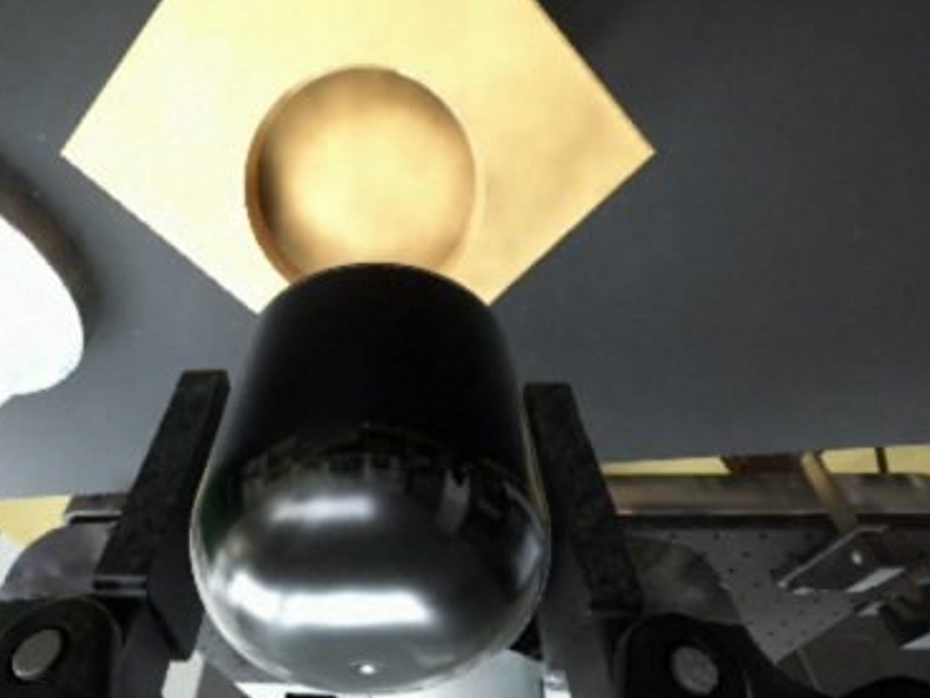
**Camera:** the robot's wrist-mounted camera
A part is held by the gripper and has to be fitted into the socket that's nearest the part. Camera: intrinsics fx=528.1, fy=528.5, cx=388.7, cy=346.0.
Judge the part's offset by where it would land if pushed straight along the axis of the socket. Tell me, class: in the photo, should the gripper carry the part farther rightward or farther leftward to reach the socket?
It should carry it farther leftward.
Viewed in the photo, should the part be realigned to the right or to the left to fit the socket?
Left
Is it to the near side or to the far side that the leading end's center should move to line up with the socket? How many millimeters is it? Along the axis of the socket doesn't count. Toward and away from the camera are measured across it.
Near side, 29.5 mm
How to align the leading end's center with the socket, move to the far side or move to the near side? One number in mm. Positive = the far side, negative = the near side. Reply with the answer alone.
-29.5
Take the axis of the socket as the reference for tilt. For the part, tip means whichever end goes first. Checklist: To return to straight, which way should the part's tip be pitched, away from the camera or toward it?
The tip should be pitched 15° away from the camera.
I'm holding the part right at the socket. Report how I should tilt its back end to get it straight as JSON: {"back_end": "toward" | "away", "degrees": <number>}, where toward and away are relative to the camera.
{"back_end": "toward", "degrees": 15}
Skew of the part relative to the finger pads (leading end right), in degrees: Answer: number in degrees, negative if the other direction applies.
0
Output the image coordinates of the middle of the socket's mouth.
[364, 199]
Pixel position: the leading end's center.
[378, 377]
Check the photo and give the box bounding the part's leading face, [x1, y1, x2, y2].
[245, 261, 512, 461]
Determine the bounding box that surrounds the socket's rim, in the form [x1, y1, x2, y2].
[243, 63, 485, 311]
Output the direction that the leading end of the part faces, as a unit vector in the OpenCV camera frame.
[0.01, -0.64, 0.77]
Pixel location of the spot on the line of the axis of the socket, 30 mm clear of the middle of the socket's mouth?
[358, 225]
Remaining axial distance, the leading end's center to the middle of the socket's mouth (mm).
Hard to tell when looking along the axis: probably 22 to 36 mm. A look from the side would help.
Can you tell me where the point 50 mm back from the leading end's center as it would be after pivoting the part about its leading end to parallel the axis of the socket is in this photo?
[372, 583]
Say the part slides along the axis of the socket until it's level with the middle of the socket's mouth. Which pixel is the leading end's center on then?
[380, 320]
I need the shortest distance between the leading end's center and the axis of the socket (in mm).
30.1 mm
